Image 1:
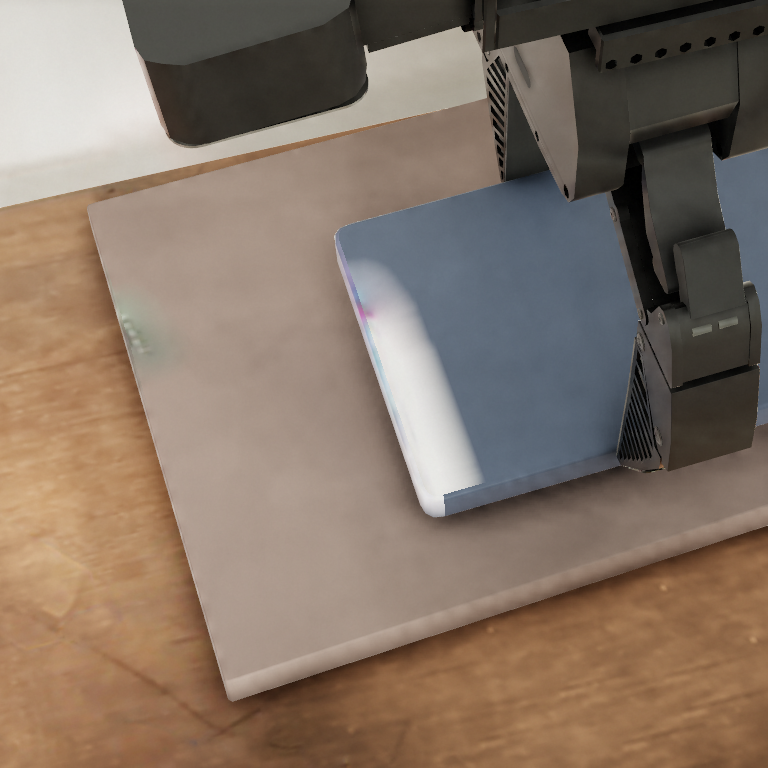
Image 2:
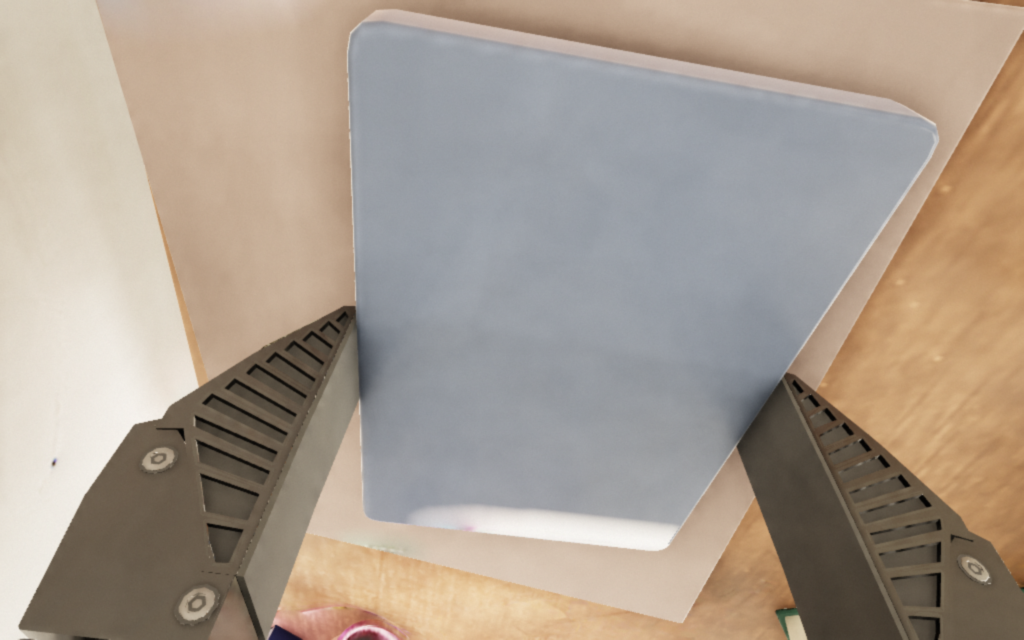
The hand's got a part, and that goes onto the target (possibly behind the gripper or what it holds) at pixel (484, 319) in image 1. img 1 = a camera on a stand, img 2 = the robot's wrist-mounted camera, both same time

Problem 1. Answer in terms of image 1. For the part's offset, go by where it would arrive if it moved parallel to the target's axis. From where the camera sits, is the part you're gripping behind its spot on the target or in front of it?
In front
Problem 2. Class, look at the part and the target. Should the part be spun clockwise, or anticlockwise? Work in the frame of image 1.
anticlockwise
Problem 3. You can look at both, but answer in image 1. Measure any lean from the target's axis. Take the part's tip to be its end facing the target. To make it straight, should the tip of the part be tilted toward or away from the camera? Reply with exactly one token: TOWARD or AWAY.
TOWARD
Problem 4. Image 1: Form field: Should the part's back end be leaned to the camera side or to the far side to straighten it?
The back end should be leaned 9° to the far side.
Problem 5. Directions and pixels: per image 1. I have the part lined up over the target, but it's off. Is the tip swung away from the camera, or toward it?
Away from the camera.
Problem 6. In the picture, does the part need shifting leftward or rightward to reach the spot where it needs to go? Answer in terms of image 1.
It needs shifting leftward.
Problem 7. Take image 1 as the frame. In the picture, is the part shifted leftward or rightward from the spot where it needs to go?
It's shifted rightward.
